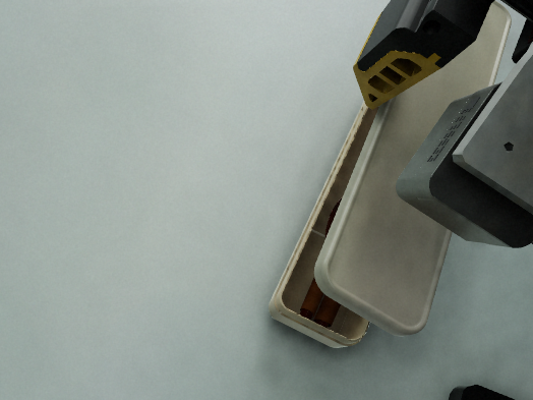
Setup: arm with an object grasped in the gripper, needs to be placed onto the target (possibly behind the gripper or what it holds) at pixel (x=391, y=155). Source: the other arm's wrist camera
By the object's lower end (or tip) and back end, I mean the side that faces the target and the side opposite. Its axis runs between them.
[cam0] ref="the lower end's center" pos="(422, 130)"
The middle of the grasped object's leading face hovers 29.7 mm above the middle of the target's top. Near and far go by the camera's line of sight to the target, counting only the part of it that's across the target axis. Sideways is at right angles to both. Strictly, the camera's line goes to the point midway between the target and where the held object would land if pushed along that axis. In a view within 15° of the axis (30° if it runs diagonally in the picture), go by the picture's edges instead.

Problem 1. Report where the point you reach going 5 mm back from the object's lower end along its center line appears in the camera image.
(430, 124)
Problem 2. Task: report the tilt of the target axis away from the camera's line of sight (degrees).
41
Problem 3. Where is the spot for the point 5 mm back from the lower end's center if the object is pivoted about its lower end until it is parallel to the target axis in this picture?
(428, 124)
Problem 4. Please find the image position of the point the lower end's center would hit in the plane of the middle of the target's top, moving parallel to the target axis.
(392, 159)
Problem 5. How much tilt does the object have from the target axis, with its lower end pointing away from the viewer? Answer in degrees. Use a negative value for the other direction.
-11
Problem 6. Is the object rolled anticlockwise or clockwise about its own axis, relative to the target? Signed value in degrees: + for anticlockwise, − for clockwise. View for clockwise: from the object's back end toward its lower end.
-1
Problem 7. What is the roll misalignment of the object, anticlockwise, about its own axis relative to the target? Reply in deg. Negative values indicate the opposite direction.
-1
